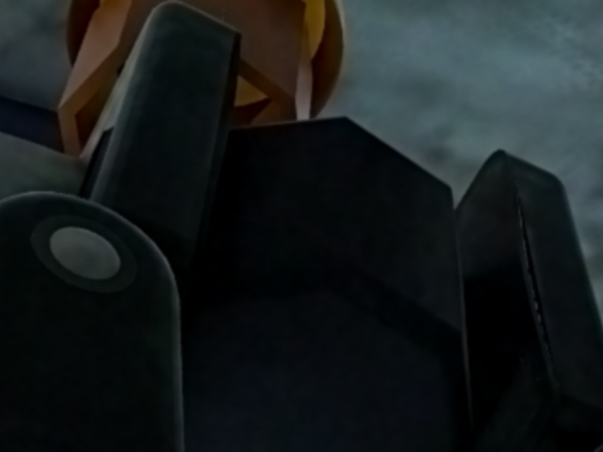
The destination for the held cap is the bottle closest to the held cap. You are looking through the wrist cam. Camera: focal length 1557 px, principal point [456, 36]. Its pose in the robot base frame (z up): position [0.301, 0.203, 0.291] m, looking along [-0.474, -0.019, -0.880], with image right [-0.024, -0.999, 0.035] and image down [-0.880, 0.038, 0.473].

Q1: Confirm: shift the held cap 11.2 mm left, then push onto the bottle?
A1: Yes. It's already straight, so go ahead.

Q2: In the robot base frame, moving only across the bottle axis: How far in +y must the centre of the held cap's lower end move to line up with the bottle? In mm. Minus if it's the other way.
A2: 11.0

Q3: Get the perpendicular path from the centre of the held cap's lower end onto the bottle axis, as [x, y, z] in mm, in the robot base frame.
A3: [2.4, 11.0, 0.0]

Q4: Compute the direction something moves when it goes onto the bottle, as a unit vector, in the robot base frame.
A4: [0.00, 0.00, -1.00]

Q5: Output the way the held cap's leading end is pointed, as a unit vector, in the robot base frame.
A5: [-0.01, 0.01, -1.00]

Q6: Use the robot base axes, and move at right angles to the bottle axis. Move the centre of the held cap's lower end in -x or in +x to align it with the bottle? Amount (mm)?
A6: +x, 2.4 mm
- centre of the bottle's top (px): [182, 146]
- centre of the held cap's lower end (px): [303, 246]
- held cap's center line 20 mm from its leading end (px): [289, 412]
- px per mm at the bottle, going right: 11.6
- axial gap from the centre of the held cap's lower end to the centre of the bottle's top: 12.2 mm
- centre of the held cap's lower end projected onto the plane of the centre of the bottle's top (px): [310, 164]
